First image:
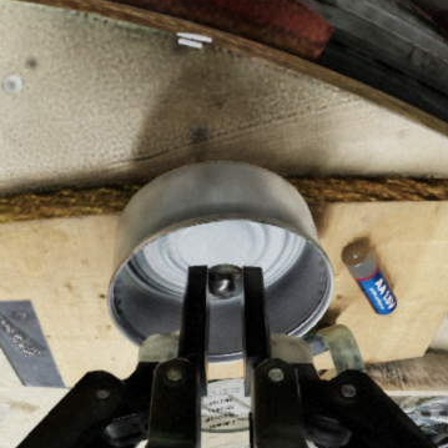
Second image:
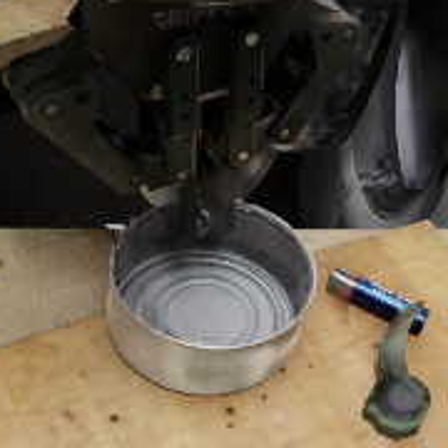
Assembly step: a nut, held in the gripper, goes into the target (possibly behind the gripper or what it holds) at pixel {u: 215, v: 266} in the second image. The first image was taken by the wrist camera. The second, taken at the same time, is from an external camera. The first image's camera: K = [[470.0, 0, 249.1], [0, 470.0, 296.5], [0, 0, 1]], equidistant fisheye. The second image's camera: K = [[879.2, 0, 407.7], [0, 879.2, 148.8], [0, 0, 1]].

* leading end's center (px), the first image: (225,278)
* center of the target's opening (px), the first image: (222,304)
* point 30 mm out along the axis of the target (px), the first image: (232,374)
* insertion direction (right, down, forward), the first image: [-0.14, -0.78, 0.61]
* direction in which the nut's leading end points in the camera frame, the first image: [-0.03, -0.77, 0.64]
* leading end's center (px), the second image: (196,224)
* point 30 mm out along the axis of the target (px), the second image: (226,215)
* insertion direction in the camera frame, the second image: [-0.27, 0.75, 0.60]
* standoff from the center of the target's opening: 5.1 mm
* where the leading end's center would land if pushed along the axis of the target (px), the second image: (194,232)
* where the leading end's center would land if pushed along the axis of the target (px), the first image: (223,266)
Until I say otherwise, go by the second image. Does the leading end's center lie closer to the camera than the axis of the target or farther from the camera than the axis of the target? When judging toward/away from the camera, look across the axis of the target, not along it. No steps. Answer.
farther
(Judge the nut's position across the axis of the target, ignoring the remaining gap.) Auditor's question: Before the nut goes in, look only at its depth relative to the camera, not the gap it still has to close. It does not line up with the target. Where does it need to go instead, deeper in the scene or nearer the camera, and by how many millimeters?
Nearer the camera, 17.5 mm
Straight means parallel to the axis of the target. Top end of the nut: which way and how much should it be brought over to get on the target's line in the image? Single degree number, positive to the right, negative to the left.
6°
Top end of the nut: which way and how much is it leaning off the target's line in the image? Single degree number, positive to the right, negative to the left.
-6°
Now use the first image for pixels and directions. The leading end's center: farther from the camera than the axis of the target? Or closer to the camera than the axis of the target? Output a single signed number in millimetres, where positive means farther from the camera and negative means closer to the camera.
-20.8
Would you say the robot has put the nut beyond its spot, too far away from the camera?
No
